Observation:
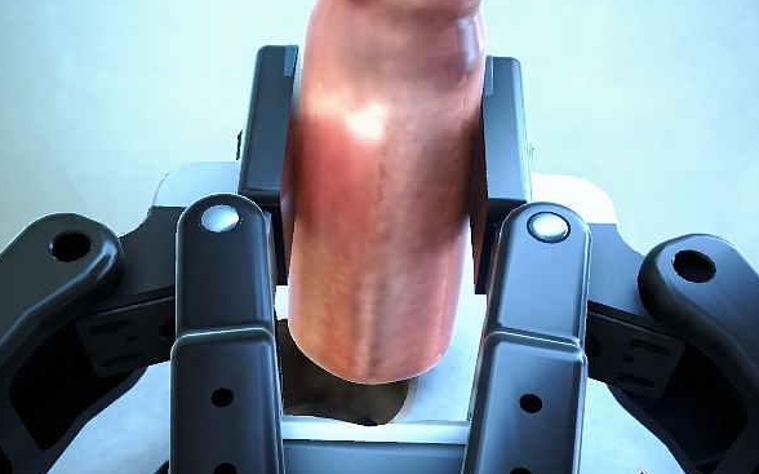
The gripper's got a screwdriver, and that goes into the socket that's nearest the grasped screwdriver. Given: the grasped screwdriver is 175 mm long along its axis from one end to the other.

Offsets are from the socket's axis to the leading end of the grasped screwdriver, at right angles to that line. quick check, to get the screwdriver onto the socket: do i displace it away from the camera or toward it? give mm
toward the camera, 6 mm
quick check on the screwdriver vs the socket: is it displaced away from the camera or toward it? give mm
away from the camera, 6 mm
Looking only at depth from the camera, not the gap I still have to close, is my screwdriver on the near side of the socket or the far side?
It's on the far side.
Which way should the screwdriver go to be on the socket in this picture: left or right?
left
